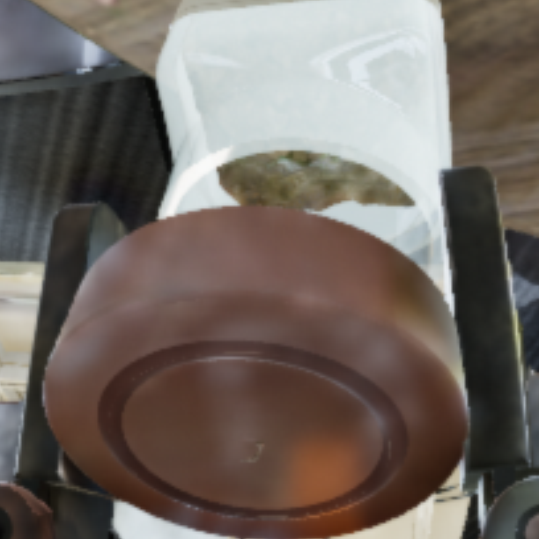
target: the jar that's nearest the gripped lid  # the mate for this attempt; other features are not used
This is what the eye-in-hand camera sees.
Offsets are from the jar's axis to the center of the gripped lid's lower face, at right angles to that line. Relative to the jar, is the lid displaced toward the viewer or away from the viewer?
Toward the viewer
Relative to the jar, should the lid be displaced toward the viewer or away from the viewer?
Away from the viewer
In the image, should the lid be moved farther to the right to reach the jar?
Yes
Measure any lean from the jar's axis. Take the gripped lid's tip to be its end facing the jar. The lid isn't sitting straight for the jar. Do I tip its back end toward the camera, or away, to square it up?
Away
